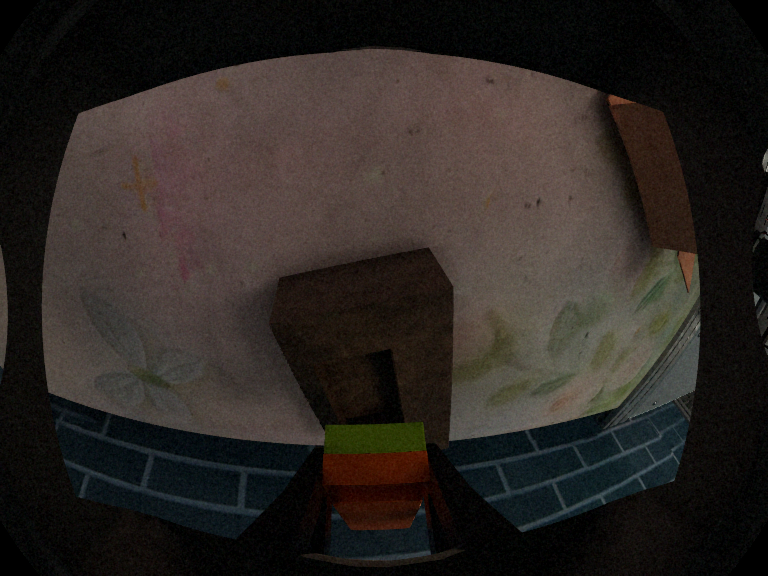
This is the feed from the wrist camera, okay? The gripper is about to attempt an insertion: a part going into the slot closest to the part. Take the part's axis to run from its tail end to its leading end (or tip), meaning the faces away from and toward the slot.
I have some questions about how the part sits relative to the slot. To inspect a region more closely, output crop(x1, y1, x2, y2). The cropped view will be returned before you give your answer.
crop(190, 220, 500, 530)
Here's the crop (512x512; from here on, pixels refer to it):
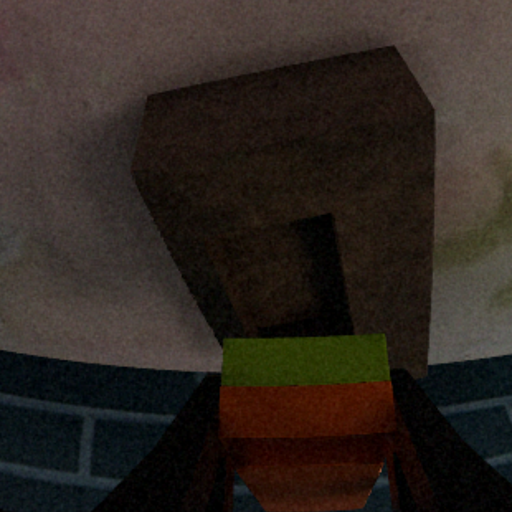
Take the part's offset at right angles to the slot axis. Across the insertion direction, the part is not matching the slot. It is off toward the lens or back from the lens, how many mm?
Toward the lens, 1.6 mm.
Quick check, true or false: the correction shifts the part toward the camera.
False
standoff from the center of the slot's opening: 29.7 mm
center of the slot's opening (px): [291, 302]
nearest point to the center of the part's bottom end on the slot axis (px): [306, 398]
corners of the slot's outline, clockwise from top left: [201, 237], [333, 212], [356, 345], [261, 364]
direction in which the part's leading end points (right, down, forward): [-0.04, -0.60, 0.80]
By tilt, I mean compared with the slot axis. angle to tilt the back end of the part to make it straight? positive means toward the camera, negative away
+4°
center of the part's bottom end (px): [308, 395]
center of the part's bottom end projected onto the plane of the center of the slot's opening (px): [292, 298]
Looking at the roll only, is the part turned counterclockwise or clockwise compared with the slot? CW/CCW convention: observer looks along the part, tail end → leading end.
clockwise
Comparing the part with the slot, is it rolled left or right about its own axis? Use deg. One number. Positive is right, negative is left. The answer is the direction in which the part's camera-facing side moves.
7
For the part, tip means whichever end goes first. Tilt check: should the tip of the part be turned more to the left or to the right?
left
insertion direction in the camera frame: [-0.15, -0.54, 0.82]
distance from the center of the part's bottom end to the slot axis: 1.7 mm
